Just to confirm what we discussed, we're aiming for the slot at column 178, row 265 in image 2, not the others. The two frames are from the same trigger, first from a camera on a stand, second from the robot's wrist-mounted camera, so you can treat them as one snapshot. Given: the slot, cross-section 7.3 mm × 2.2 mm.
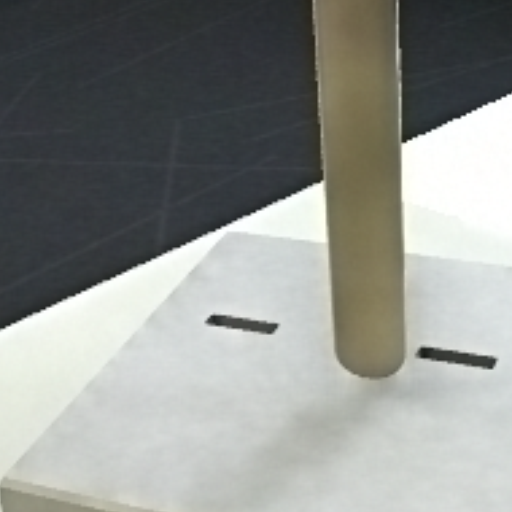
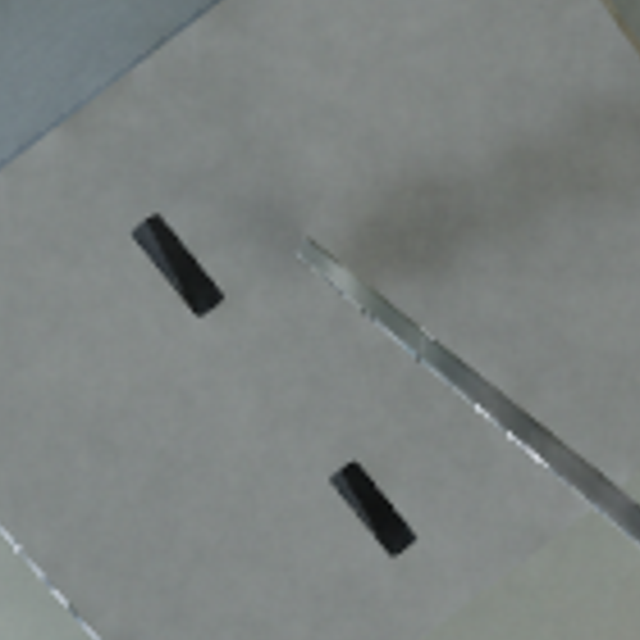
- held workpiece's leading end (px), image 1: (371, 375)
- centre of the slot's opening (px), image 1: (456, 357)
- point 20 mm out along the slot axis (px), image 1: (459, 156)
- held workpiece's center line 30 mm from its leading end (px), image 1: (358, 70)
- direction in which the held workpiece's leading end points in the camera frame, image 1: [0.14, 0.83, 0.54]
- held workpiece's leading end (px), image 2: (326, 267)
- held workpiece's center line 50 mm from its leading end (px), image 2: (598, 492)
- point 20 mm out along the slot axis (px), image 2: (230, 361)
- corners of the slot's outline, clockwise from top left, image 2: (128, 232), (156, 211), (226, 298), (199, 319)
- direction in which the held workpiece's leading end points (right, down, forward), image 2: [-0.27, -0.24, 0.93]
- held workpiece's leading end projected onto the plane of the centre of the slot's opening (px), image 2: (323, 262)
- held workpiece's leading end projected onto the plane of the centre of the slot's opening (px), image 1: (371, 386)

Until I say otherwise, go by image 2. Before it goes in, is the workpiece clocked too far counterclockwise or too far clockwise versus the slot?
counterclockwise

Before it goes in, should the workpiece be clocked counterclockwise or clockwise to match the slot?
clockwise

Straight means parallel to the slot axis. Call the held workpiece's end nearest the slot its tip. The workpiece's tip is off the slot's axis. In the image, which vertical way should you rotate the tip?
Up

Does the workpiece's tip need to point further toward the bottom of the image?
No

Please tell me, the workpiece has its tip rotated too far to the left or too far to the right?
Too far to the left.

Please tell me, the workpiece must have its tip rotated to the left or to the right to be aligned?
To the right.

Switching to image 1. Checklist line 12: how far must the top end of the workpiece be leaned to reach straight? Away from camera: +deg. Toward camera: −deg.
5°

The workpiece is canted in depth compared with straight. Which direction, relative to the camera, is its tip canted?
Away from the camera
